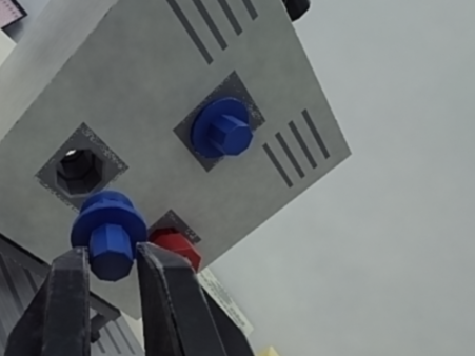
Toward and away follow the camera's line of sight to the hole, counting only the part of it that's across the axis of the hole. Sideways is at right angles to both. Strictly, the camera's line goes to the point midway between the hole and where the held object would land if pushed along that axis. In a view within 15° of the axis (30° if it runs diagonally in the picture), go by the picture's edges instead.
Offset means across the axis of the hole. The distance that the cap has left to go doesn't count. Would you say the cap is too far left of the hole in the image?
No

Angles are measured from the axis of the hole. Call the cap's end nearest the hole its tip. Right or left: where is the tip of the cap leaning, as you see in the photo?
right
